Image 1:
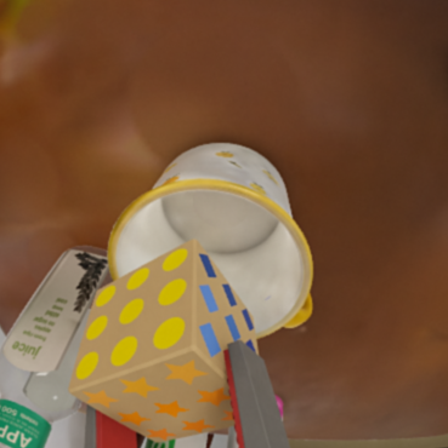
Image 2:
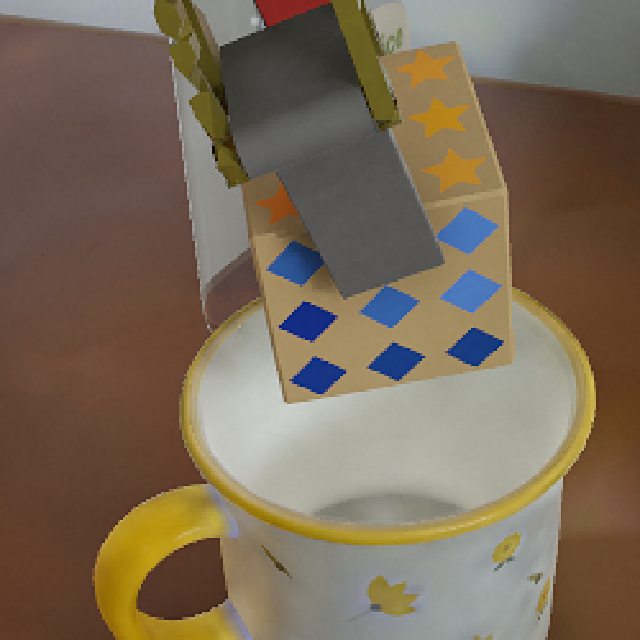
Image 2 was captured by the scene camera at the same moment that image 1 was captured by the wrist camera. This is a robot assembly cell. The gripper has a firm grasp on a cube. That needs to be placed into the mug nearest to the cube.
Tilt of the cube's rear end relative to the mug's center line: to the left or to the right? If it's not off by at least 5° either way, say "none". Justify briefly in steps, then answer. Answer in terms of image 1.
Leading end at [176, 303]
50 mm back along its center line: [171, 395]
If it were straight, that would be at [152, 393]
The difference has a component of 18.2 px to the right
At about 2.62 px/mm, that's 18.2 / 2.62 = 6.9 mm
Its rear end leans asin(6.9 / 50) = 8° that way, so its leading end points to the left
Answer: right
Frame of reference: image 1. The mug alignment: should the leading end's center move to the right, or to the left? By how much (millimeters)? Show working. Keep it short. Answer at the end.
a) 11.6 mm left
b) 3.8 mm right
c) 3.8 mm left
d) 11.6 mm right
Leading end at [176, 303], mug at [206, 278]
Gap along the axis ≈ 13.9 mm
Pushed straight in, it lands at [181, 284]
Its miss has a component of 23.1 px to the left
Scale that way ≈ 1.99 px/mm
Offset = 23.1 / 1.99 = 11.6 mm
Answer: d
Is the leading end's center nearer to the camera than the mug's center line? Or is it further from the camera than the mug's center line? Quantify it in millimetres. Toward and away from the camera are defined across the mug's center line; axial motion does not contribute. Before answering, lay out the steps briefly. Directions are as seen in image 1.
Image 1: leading end at [176, 303], mug at [206, 278]
Image 2: leading end at [380, 306], mug at [383, 385]
Let g be the gap along the axis, d the offset away from image 1's camera, and s the offset to the right in image 1
s ≈ -11.6 mm
In image 1 it looks 14.5 mm out along the axis: 0.64 g + 0.77 d + 0.04 s = 14.5
In image 2 it looks -0.1 mm across the axis (right is positive): -0.83 d - 0.56 s = -0.1
Solving: g = 13.8 mm, d = 7.9 mm
Answer: further, 7.9 mm
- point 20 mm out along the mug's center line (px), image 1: [201, 306]
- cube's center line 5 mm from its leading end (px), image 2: [379, 292]
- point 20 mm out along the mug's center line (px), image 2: [381, 323]
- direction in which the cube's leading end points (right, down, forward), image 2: [0.19, 0.65, 0.74]
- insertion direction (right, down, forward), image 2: [0.11, 0.74, 0.67]
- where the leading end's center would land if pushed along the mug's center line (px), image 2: [382, 348]
